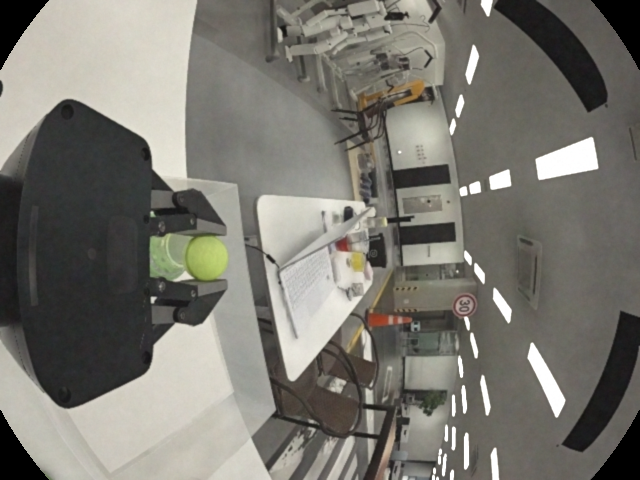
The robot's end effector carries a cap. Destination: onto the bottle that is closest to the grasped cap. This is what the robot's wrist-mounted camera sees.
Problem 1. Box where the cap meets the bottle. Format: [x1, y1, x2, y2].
[150, 210, 250, 310]
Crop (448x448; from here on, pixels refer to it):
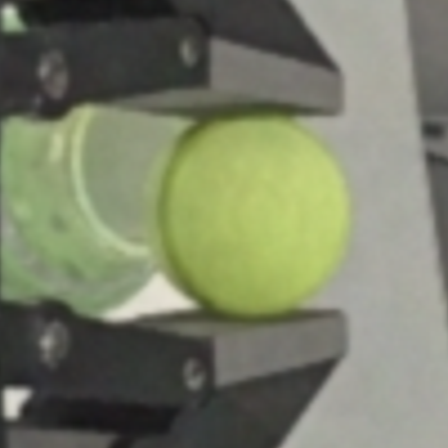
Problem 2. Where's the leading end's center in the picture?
[236, 214]
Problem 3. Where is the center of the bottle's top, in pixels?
[184, 160]
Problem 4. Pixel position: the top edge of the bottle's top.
[180, 76]
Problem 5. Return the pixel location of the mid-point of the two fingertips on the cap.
[267, 214]
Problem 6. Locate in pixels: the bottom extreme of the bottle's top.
[191, 244]
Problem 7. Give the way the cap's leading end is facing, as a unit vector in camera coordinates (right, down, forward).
[-0.68, 0.07, 0.73]
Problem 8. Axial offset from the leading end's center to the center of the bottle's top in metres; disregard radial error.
0.0086 m
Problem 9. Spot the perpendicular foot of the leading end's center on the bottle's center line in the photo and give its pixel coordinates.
[217, 157]
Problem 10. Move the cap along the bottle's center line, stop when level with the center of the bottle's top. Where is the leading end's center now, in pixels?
[202, 215]
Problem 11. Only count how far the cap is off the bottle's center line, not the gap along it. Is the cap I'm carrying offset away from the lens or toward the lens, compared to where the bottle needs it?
It's offset away from the lens.
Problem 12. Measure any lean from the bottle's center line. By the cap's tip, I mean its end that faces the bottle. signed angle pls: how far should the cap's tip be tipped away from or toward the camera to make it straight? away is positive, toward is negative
-24°
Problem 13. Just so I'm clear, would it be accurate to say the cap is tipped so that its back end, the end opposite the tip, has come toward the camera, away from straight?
Yes
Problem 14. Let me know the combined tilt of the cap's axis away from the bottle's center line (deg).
24°
